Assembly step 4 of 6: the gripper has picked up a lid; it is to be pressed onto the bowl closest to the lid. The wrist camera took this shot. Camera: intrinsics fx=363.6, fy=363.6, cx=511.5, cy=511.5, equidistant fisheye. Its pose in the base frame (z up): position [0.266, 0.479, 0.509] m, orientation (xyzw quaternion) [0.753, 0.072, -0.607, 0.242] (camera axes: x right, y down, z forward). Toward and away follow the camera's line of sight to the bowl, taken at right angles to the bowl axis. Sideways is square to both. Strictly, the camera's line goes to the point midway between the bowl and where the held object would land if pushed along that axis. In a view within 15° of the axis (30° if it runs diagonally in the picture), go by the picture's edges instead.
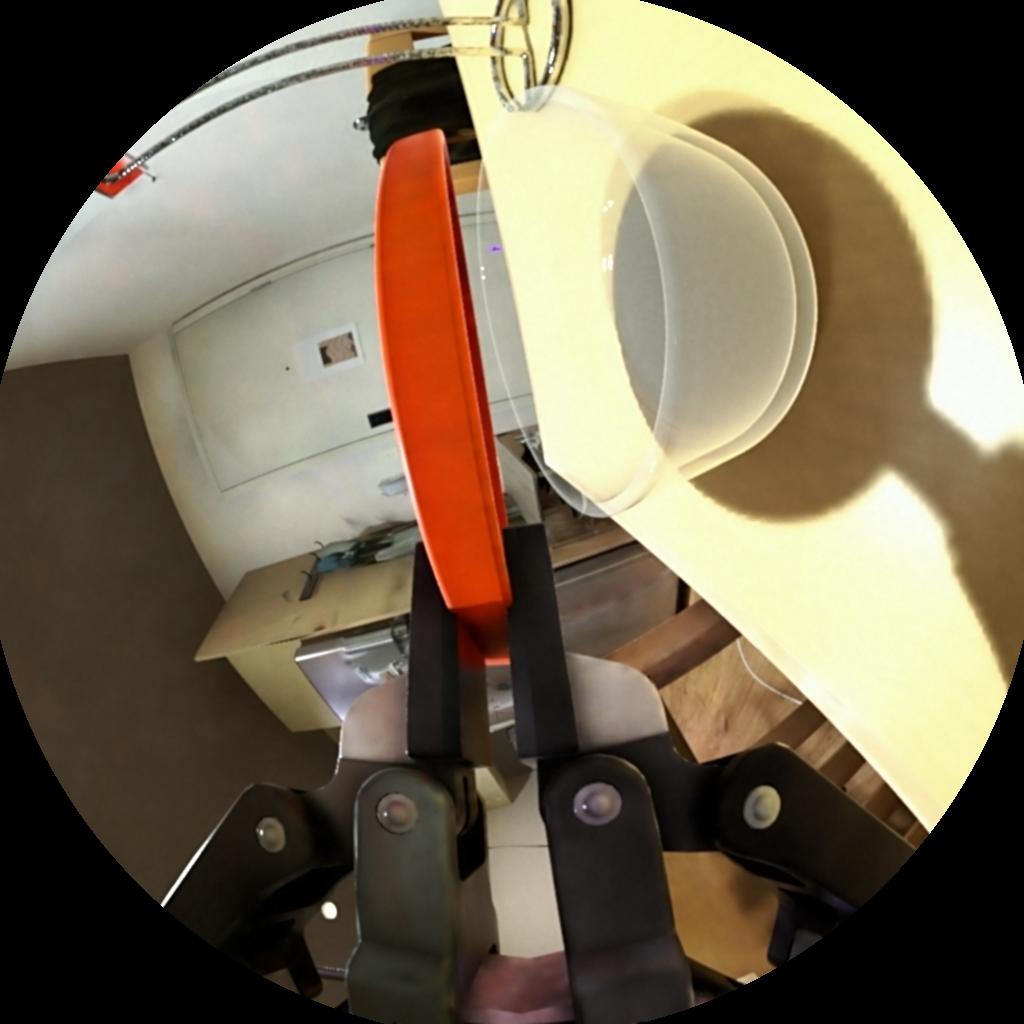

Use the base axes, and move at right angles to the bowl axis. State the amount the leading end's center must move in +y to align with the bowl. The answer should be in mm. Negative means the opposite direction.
+26

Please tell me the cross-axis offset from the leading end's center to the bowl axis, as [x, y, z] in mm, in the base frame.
[-9.5, 26.4, 0.0]

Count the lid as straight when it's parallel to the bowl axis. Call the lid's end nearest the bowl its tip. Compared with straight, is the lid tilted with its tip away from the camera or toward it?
It's tilted with its tip toward the camera.

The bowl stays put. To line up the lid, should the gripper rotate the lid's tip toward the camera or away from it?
Rotate the tip 10.2° away from the camera.

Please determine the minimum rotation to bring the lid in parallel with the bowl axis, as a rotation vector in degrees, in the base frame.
[3, 10, 0]

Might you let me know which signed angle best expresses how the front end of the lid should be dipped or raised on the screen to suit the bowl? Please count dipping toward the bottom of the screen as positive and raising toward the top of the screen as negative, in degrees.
-3.3°

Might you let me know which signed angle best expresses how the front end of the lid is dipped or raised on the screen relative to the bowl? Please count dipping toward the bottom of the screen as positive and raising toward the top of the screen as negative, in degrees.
+3.3°

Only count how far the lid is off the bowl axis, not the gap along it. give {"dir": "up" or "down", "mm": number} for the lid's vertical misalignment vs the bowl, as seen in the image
{"dir": "down", "mm": 27}
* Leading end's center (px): [485, 395]
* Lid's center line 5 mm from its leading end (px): [470, 397]
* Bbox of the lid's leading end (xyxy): [441, 129, 526, 661]
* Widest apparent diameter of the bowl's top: 437 px
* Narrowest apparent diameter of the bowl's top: 189 px
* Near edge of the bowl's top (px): [670, 249]
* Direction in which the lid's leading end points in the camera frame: [0.99, -0.16, 0.01]
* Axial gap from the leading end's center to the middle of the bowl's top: 23 mm
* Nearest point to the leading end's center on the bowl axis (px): [464, 318]
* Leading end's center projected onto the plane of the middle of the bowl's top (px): [553, 380]
